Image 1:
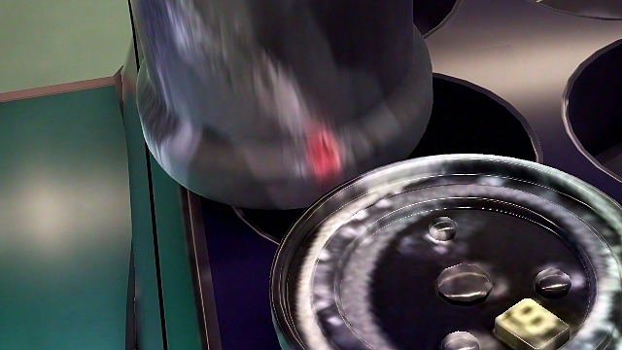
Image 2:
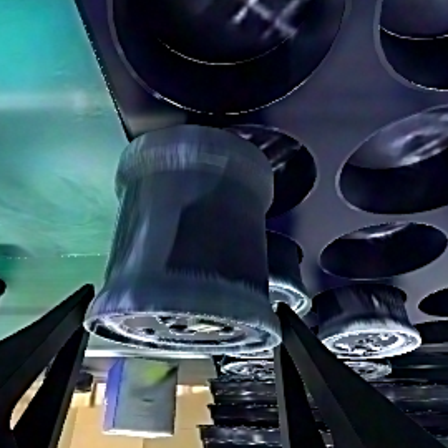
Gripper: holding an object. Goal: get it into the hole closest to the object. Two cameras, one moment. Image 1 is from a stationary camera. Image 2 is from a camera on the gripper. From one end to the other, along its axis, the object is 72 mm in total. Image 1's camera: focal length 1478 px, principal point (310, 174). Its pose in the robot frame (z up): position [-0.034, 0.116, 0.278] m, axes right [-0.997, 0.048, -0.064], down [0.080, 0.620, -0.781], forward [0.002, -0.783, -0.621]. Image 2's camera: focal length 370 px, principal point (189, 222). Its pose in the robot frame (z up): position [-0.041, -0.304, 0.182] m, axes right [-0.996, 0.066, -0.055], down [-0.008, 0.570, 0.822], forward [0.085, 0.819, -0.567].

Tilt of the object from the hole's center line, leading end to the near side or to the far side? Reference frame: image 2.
Near side
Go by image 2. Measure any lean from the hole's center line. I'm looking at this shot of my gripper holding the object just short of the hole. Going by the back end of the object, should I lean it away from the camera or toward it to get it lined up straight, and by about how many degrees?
Toward the camera, 6°
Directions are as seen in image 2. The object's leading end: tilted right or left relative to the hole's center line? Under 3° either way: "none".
none
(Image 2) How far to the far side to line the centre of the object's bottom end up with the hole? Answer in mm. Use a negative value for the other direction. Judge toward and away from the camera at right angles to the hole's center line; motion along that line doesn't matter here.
13
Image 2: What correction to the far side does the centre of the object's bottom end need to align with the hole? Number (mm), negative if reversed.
13
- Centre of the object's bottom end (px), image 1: (287, 106)
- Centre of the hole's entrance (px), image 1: (380, 159)
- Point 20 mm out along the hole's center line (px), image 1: (377, 90)
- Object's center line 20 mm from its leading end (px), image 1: (279, 43)
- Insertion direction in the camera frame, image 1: [0.06, 0.78, 0.62]
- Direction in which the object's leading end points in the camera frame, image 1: [0.08, 0.70, 0.71]
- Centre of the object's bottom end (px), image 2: (194, 177)
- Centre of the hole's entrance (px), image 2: (239, 181)
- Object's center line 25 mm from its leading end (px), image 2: (190, 225)
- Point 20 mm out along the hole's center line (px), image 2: (240, 214)
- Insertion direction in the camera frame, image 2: [0.06, -0.82, 0.57]
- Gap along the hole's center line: 8 mm
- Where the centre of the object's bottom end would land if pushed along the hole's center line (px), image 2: (195, 164)
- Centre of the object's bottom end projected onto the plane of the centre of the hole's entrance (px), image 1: (289, 134)
